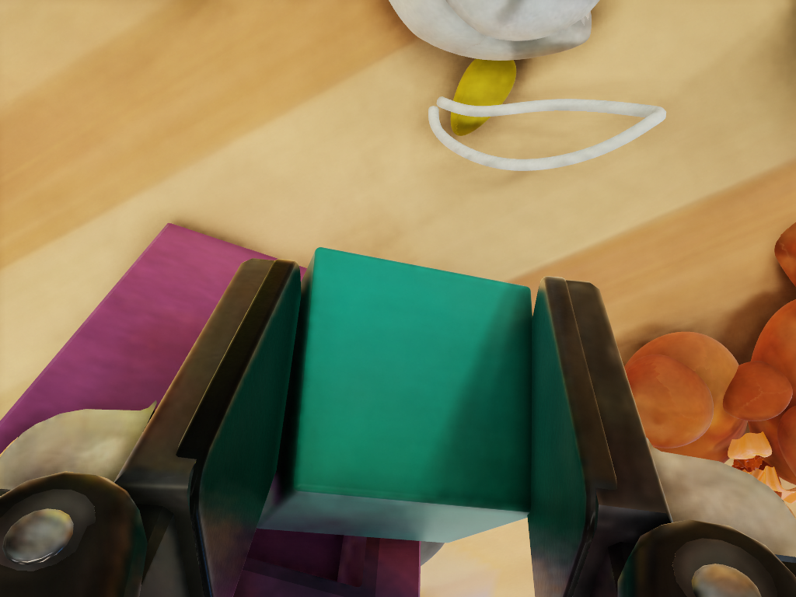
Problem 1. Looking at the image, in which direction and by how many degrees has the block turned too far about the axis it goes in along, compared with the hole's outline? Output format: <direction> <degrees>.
counterclockwise 12
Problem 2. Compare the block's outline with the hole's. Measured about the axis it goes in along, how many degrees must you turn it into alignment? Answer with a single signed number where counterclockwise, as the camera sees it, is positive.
-12 degrees
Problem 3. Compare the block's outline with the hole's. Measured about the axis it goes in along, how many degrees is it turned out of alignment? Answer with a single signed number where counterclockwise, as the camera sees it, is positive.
+12 degrees
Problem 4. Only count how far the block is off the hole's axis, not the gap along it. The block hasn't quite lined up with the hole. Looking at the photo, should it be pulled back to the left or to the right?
It should be pulled back to the left.
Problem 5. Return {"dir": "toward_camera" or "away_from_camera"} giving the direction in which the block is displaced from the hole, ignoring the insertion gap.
{"dir": "away_from_camera"}
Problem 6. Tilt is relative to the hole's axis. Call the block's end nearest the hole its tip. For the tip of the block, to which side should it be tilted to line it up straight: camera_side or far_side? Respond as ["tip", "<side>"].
["tip", "camera_side"]
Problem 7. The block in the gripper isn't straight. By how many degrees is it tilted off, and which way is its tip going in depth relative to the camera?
31°, tip away from the camera
